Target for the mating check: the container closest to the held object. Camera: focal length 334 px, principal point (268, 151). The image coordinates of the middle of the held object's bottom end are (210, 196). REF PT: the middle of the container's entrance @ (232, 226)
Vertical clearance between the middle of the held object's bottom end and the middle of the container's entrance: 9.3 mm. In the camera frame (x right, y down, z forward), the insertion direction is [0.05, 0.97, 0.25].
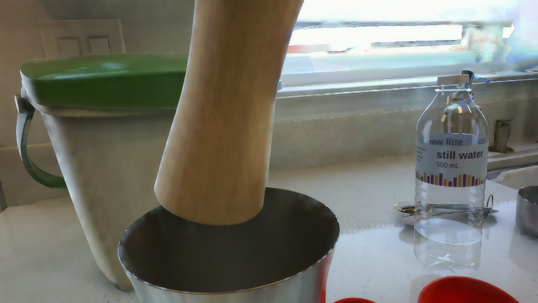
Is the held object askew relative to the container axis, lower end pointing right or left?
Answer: Left
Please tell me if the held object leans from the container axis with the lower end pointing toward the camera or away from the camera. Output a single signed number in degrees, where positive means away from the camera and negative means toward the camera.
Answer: +9
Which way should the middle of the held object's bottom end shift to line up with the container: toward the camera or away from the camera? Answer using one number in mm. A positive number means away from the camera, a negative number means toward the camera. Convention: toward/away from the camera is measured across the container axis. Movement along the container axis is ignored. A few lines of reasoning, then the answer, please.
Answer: Lower end at (210, 196), container at (232, 226)
Gap along the axis ≈ 9.3 mm
Pushed straight in, it lands at (212, 217)
Its miss has a component of 10.6 px away from the camera
Scale that way ≈ 1.13 px/mm
Offset = 10.6 / 1.13 = 9.4 mm
=> -9.4
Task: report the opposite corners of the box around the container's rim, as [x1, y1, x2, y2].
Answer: [121, 188, 336, 294]
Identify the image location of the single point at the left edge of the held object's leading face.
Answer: (154, 190)
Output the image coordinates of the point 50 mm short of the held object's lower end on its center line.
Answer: (234, 70)
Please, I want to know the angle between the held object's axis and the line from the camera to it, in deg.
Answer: 60°
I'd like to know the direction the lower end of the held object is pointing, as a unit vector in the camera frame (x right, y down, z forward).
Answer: [-0.23, 0.91, 0.35]
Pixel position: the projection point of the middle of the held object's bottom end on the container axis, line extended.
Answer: (230, 203)
